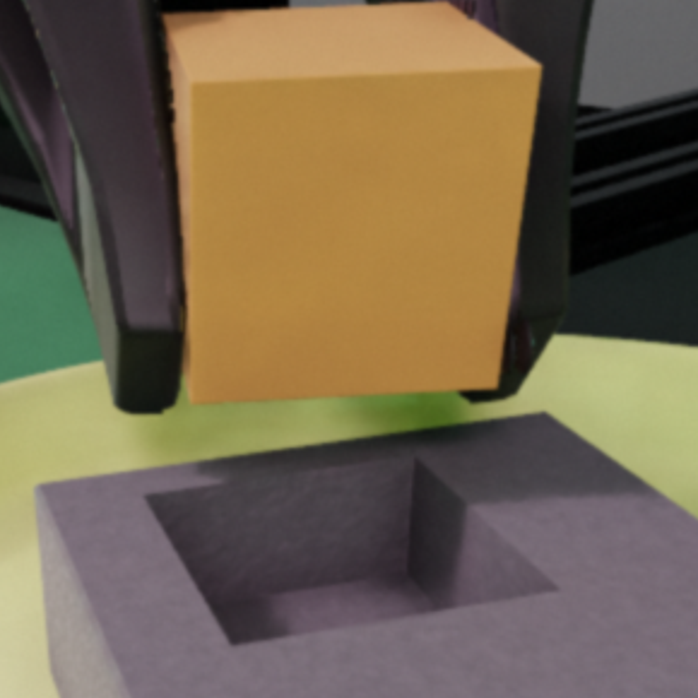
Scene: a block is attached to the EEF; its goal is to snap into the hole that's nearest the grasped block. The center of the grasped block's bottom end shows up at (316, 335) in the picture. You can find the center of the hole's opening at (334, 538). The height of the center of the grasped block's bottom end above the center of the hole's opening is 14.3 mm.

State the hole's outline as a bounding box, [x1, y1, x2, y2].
[142, 455, 561, 645]

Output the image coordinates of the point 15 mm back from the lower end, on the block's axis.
(323, 193)

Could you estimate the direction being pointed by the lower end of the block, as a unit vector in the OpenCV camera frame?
[0.03, 0.84, 0.54]

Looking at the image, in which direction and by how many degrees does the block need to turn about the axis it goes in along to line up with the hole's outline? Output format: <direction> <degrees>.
counterclockwise 10

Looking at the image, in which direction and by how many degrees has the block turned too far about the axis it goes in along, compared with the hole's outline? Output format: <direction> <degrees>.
clockwise 10

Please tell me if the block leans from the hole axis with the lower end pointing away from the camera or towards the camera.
away

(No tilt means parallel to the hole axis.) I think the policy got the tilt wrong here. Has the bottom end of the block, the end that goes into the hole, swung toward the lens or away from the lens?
away

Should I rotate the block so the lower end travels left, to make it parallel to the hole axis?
no

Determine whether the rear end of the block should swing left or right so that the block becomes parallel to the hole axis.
left

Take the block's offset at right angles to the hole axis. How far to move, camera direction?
18.5 mm toward the camera.

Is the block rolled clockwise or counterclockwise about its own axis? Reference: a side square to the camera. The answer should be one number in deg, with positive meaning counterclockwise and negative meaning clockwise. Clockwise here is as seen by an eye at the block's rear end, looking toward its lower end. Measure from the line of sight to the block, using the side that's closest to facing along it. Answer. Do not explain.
+12

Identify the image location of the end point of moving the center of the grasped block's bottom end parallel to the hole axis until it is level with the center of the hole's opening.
(313, 460)

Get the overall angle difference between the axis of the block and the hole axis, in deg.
4

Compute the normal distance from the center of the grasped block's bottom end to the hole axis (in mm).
18.7
